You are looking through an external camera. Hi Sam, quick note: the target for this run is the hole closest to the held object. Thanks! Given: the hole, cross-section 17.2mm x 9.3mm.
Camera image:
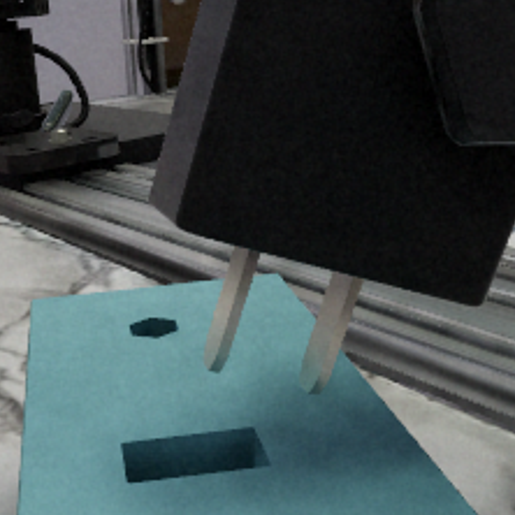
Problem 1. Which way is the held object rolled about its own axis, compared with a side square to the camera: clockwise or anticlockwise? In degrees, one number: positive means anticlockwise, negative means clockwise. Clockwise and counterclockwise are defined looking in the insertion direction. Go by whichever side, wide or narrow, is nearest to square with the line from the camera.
21
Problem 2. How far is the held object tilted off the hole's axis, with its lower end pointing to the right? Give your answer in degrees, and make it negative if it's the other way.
-19
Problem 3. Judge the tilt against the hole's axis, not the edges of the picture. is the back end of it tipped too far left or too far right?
right
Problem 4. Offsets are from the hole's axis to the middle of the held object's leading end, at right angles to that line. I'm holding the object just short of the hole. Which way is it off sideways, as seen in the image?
Right.
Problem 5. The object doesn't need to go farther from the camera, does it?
No, it doesn't.
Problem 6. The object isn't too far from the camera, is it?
Yes, it is.
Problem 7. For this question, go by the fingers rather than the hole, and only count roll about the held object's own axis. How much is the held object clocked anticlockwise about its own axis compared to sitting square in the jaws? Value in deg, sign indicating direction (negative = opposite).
1
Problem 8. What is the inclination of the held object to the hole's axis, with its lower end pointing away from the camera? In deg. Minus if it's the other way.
-11
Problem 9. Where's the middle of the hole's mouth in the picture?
[193, 453]
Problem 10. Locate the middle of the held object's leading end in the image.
[260, 379]
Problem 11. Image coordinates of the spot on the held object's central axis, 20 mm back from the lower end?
[312, 218]
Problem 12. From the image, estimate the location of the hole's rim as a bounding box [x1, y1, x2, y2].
[120, 426, 271, 483]
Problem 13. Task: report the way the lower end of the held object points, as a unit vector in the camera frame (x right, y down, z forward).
[-0.26, 0.93, 0.26]
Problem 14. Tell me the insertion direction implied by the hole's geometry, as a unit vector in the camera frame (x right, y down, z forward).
[0.07, 0.91, 0.42]
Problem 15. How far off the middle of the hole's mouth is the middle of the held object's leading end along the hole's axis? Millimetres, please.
8.3 mm
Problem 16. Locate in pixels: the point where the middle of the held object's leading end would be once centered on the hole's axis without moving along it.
[190, 393]
